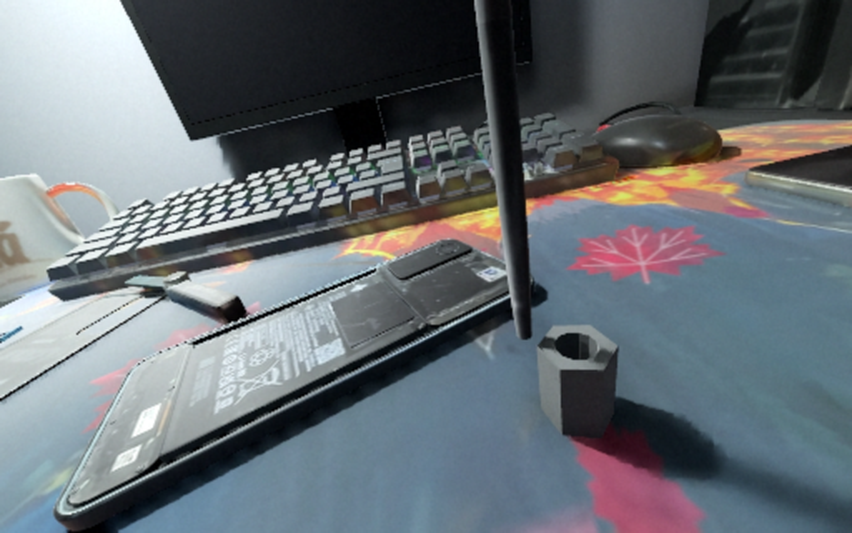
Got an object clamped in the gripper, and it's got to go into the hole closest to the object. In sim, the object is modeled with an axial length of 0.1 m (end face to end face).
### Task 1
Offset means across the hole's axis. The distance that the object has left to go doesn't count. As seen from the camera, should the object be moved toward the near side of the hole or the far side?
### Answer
near

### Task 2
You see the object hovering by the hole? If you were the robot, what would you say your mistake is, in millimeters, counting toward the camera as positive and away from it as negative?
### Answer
-2.7 mm

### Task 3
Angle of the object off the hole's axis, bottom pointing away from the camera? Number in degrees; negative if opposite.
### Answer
0

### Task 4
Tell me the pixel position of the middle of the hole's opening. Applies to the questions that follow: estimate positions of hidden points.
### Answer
(576, 345)

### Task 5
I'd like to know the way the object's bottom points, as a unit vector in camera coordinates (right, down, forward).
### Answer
[0.21, 0.87, 0.44]

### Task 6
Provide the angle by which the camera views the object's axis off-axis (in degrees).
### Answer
50°

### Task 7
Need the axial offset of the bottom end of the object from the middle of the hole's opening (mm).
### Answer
0.5 mm

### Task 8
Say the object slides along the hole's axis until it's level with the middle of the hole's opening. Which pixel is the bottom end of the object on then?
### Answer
(524, 336)

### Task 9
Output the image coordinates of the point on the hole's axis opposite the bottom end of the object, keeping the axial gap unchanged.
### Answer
(576, 344)

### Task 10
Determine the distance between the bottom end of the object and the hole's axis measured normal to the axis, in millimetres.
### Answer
11.6 mm
